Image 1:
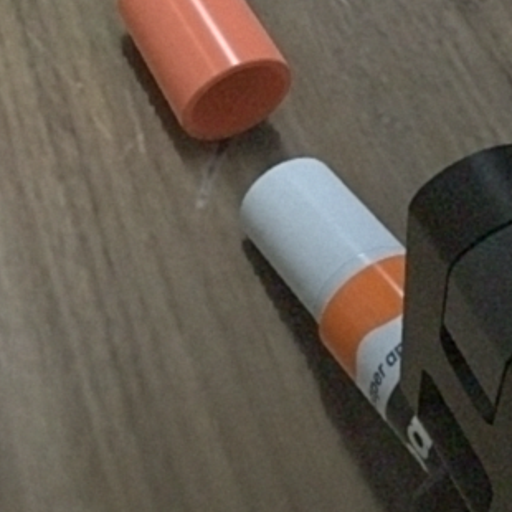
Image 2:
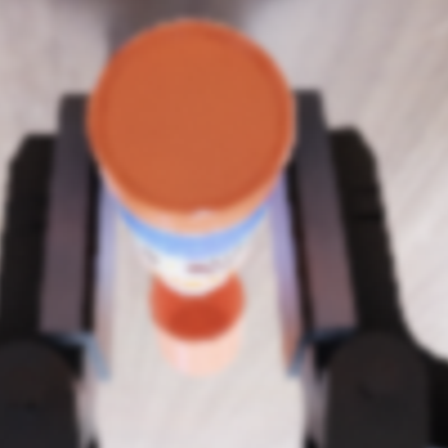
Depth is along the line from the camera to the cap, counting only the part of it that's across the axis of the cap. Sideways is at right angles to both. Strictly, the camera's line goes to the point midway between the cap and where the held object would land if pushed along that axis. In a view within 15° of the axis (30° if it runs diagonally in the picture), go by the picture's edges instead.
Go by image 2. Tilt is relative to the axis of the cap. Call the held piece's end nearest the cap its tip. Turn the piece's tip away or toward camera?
toward

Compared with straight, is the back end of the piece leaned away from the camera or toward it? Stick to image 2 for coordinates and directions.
Toward the camera

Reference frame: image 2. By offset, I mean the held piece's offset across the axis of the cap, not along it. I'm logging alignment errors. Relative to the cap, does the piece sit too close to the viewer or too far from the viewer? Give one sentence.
It sits too far from the viewer.
